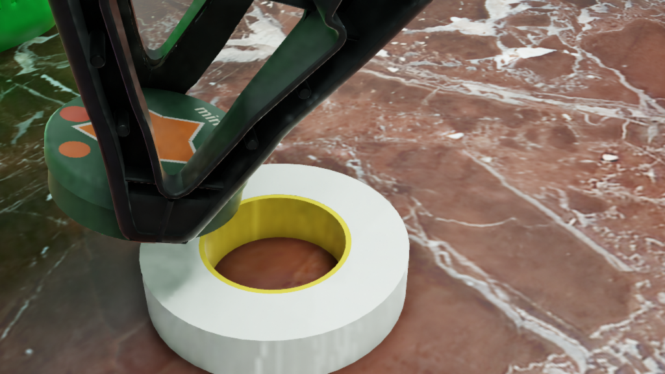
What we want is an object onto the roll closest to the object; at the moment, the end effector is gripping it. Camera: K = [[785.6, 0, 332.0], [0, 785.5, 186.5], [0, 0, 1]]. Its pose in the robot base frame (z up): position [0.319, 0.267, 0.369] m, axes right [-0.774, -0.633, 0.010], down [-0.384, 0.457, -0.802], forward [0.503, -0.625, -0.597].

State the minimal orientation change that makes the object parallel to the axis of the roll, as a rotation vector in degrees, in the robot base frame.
[-10, 7, 0]
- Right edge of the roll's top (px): (405, 225)
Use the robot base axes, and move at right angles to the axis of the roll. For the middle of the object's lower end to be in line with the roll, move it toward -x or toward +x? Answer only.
-x
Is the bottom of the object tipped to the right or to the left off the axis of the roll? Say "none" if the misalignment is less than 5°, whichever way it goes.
Left
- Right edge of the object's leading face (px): (240, 193)
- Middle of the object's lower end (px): (147, 186)
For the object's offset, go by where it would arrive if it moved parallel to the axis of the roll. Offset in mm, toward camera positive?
1.4 mm
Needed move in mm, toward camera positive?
-1.4 mm
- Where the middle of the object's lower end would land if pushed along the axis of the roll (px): (158, 256)
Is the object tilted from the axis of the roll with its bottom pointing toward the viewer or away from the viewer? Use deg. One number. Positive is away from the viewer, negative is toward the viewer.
-1
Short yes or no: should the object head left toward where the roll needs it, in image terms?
No
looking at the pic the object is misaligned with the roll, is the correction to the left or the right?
to the right
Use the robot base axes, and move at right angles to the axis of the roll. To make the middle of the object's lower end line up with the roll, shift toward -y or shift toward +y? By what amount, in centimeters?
-y, 2.44 cm
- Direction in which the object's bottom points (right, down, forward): [-0.22, 0.82, 0.53]
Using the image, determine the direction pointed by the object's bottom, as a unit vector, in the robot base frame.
[0.12, 0.18, -0.98]
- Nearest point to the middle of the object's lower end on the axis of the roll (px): (272, 171)
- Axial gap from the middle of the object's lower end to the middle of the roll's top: 2.28 cm
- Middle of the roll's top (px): (275, 240)
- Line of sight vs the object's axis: 55°
